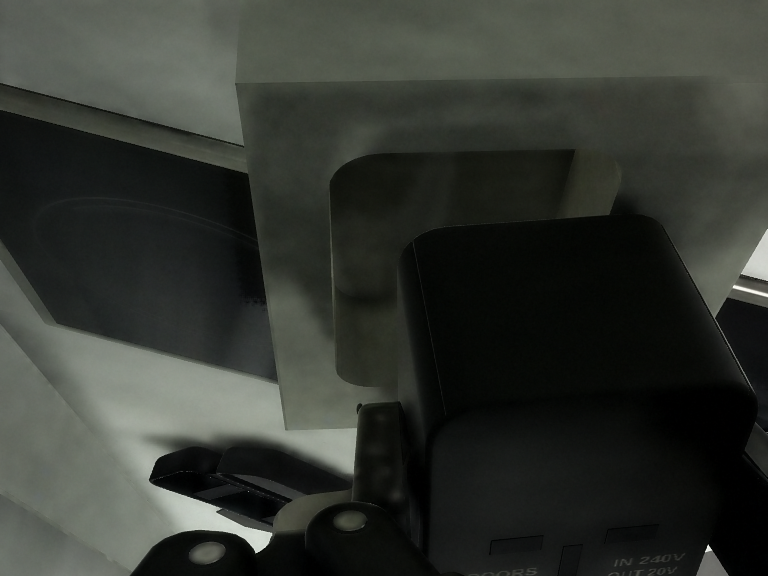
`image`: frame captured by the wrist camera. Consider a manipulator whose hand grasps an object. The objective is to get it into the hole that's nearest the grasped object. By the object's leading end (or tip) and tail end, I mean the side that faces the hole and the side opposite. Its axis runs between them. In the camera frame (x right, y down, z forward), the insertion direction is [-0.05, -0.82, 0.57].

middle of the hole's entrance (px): (458, 288)
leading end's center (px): (518, 373)
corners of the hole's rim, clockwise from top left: (326, 153), (633, 147), (549, 381), (335, 388)
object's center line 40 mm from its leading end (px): (570, 551)
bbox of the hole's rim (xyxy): [326, 147, 633, 388]
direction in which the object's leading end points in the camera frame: [-0.10, -0.65, 0.75]
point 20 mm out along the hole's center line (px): (469, 379)
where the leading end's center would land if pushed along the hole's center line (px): (510, 316)
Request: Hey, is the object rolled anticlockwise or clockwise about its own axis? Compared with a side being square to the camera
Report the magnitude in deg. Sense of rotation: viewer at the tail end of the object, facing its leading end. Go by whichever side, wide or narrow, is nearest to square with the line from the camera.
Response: clockwise, 16°
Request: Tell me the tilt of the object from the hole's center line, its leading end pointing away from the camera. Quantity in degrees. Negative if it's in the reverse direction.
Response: 14
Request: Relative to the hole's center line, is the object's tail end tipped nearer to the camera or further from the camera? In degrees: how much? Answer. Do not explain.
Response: nearer, 14°
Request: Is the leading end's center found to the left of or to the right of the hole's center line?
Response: right
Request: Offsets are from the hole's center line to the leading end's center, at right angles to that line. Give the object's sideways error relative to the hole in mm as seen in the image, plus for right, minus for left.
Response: +9.3 mm
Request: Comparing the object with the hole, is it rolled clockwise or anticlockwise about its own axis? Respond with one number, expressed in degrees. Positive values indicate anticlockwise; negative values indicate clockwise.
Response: 1
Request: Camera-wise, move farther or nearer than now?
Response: Nearer
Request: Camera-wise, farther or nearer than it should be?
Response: Farther
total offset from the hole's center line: 15.3 mm
